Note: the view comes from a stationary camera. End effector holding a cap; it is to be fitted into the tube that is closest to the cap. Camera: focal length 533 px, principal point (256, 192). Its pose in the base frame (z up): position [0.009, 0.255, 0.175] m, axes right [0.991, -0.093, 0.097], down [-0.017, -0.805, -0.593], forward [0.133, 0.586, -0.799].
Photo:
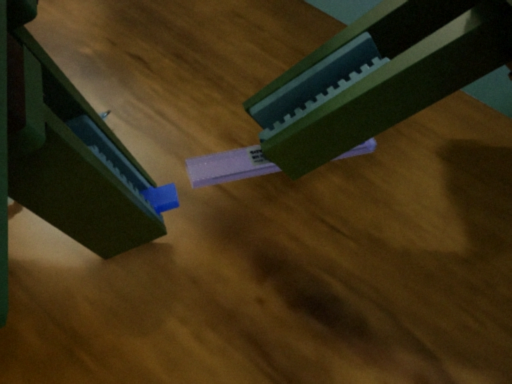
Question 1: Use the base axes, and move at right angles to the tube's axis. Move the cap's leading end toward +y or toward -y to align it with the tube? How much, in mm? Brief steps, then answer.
Move toward the bottom of the picture ≈ -6.2 mm, along [0.19, -0.78, -0.60]
Move away from the viewer ≈ -1.4 mm, along [-0.14, 0.58, -0.80]
y: -6.2 × -0.78 + -1.4 × 0.58 = 4.0 mm
=> 4.0 mm +y

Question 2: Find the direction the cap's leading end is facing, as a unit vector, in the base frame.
[0.96, 0.16, 0.23]

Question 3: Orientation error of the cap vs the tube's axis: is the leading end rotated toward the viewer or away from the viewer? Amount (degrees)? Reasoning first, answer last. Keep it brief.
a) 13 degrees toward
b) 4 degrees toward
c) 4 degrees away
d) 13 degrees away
If it were straight, the cap would be seen about 83° from end-on
It's seen about 96° from end-on
Its rear end leans 96 - 83 = 13° away from the viewer, so its leading end points toward the viewer
=> a

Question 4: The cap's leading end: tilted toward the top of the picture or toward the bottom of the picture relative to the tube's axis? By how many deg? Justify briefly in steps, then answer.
Leading end at (176, 194)
10 mm back along its center line: (148, 202)
If it were straight, that would be at (147, 200)
The difference has a component of 2.6 px toward the bottom of the picture
At about 2.92 px/mm, that's 2.6 / 2.92 = 0.9 mm
Its rear end leans asin(0.9 / 10) = 5° that way, so its leading end points toward the top of the picture
=> 5 degrees up

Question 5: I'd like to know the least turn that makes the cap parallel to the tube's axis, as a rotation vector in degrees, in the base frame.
[-3, 13, 3]

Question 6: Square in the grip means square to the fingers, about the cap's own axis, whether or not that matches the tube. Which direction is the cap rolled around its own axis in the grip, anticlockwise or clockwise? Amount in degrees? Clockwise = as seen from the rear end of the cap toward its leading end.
7 degrees anticlockwise

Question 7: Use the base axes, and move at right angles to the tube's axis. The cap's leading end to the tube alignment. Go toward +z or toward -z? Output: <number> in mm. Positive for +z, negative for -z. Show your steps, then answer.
Move toward the bottom of the picture ≈ -6.2 mm, along [0.19, -0.78, -0.60]
Move away from the viewer ≈ -1.4 mm, along [-0.14, 0.58, -0.80]
z: -6.2 × -0.6 + -1.4 × -0.8 = 4.8 mm
=> 4.8

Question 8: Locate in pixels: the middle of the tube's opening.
(188, 173)

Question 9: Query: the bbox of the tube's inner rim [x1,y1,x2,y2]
[185, 160, 192, 187]

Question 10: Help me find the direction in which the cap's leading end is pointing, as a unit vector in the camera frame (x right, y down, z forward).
[0.96, -0.29, 0.04]

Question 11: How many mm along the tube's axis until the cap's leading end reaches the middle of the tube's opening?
5.4 mm

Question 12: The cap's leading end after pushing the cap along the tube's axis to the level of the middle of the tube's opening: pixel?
(191, 191)
